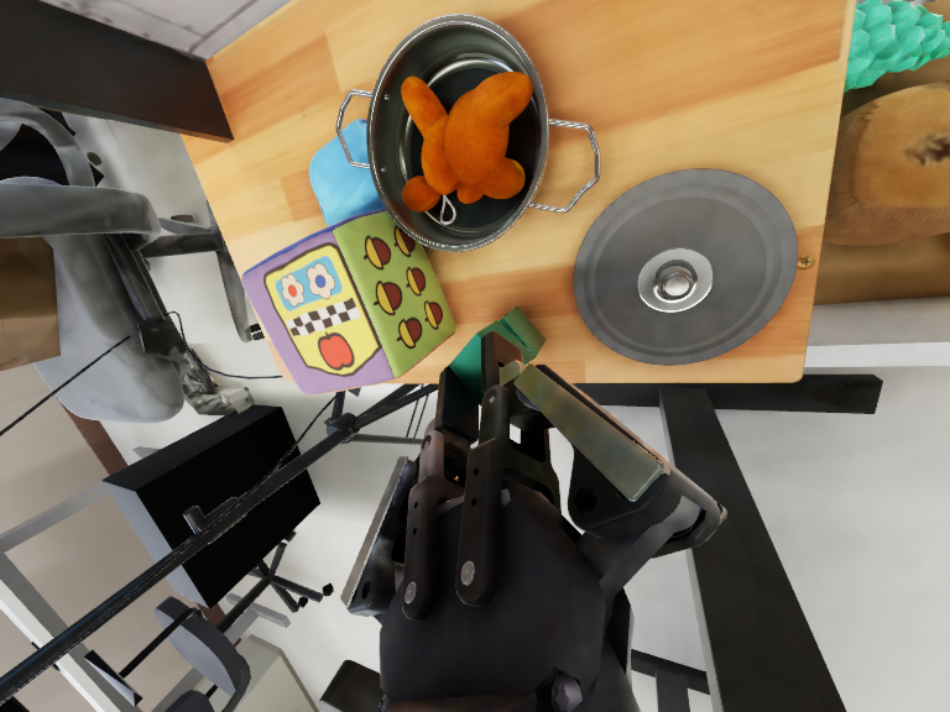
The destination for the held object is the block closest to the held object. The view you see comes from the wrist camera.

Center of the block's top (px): (501, 351)
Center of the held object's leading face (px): (499, 354)
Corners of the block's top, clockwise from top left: (468, 346), (502, 317), (536, 357), (500, 382)
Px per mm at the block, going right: 1.6
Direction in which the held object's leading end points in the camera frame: [0.41, -0.32, 0.86]
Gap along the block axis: 3 mm
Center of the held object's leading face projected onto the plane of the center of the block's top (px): (501, 352)
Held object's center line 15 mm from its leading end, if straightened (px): (490, 364)
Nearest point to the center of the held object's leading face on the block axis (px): (499, 353)
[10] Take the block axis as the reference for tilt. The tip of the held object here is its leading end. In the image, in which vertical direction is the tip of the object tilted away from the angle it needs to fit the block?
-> Down
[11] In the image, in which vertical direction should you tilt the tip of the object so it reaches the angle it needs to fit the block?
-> Up
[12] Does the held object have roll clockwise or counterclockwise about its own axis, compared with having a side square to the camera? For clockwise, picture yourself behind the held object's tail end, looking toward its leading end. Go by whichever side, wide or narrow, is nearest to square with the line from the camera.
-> Counterclockwise
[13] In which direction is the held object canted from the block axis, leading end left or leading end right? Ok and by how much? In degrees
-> 1° right
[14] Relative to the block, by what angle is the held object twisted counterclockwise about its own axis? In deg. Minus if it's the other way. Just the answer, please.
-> +8
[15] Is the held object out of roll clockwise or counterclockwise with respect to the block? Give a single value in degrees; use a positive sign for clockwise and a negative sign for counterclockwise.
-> -8
